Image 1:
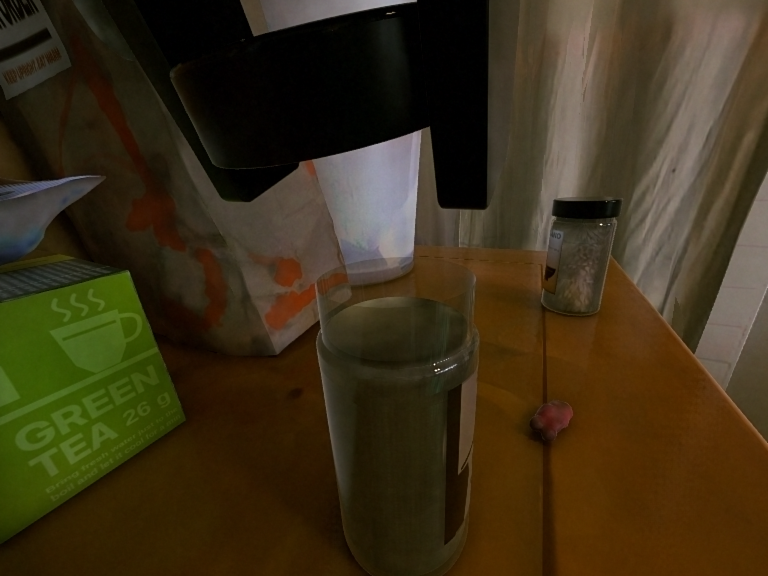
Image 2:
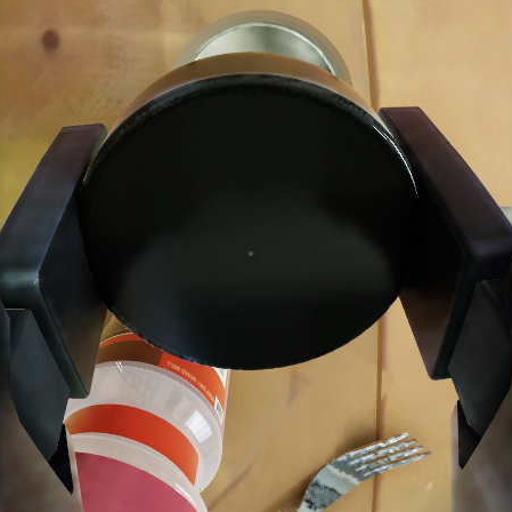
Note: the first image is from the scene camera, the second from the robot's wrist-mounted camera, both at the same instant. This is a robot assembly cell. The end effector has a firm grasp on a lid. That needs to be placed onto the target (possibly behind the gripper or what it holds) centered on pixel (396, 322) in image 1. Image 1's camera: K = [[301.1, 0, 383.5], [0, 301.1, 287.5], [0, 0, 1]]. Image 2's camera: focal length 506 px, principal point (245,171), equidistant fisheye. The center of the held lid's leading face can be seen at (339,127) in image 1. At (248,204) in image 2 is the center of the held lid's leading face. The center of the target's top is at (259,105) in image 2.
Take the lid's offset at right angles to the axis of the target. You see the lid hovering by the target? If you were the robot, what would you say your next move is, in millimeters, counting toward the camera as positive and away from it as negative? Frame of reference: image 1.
-11 mm
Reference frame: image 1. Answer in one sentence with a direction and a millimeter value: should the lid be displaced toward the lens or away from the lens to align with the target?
It should be displaced 11 mm away from the lens.
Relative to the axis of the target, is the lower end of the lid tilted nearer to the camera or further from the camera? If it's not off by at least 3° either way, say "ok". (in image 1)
Further
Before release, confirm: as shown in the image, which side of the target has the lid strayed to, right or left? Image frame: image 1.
Left
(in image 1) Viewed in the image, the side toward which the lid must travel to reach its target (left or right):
Right
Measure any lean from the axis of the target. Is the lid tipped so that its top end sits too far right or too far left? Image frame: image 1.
left
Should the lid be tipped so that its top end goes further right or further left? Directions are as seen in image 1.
right
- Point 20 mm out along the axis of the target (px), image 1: (393,249)
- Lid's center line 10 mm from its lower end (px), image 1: (322,59)
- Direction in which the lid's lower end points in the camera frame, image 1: [0.19, 0.78, 0.59]
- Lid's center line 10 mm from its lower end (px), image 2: (250,242)
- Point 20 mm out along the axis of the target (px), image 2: (260,104)
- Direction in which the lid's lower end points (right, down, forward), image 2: [-0.01, -0.43, 0.90]
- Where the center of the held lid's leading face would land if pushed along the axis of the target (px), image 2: (252,168)
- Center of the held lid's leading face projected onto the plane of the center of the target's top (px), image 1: (359,346)
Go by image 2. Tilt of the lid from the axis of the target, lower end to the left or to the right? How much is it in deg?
2° left
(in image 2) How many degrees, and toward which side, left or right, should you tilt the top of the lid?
2 degrees, left
